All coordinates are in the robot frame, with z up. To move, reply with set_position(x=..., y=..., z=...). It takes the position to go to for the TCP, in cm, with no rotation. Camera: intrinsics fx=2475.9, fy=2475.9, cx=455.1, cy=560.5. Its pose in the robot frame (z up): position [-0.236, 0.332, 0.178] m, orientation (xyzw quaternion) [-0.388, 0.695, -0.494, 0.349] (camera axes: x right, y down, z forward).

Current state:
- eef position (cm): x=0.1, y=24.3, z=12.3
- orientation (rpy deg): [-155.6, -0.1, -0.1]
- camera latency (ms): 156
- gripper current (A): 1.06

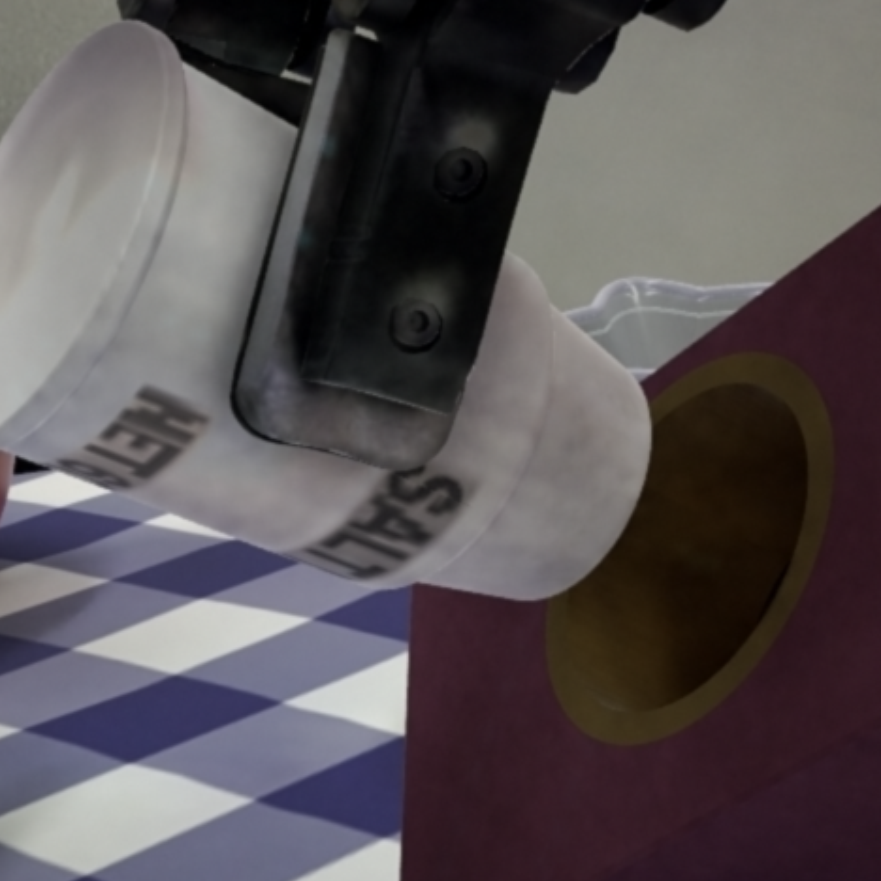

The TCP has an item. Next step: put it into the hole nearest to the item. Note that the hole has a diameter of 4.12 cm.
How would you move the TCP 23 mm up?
set_position(x=0.1, y=24.3, z=14.6)

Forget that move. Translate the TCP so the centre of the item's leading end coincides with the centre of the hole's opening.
set_position(x=0.0, y=23.0, z=11.4)
